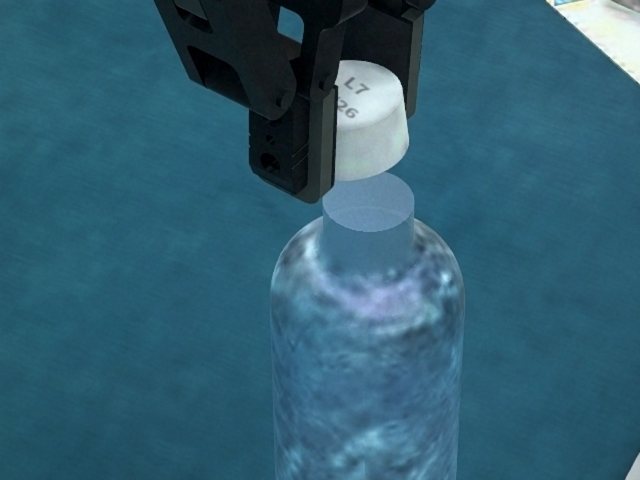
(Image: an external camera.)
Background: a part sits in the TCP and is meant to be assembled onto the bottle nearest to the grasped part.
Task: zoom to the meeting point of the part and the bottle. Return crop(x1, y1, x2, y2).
crop(130, 30, 470, 370)
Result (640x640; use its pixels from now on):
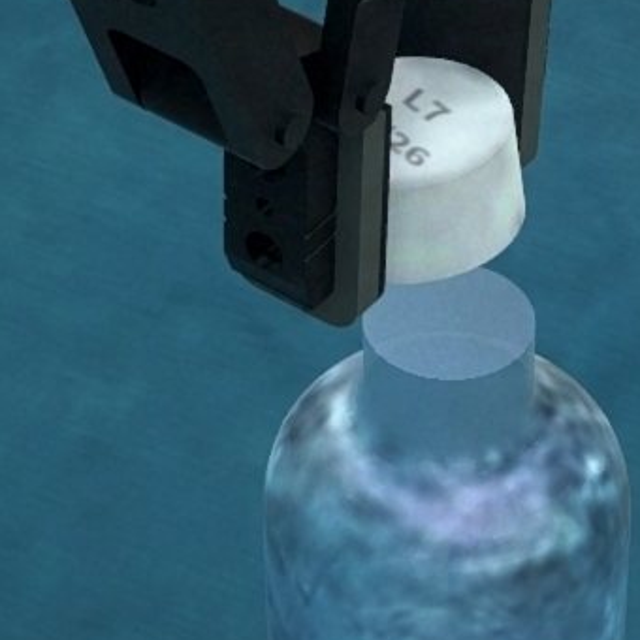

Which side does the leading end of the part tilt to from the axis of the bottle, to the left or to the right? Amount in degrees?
right, 6°

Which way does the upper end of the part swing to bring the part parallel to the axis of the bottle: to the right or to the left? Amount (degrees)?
right, 6°

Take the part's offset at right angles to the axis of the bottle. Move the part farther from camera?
Yes

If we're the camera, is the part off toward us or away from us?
toward us

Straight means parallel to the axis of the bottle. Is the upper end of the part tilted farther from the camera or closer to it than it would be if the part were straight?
farther

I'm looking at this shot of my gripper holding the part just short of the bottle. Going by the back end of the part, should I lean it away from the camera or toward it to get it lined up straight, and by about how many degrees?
Toward the camera, 5°

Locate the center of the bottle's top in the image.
(448, 320)

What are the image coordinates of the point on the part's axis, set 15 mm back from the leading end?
(403, 131)

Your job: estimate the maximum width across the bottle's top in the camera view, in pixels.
174 px

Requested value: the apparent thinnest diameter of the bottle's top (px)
117 px

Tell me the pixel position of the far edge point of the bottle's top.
(449, 261)

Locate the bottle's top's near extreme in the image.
(447, 380)

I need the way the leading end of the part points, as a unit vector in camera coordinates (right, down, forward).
[0.10, 0.78, 0.62]

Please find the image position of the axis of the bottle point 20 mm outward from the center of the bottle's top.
(451, 220)

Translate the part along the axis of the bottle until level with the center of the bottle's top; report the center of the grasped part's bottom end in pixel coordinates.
(409, 381)

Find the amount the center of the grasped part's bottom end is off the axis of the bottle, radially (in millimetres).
15 mm
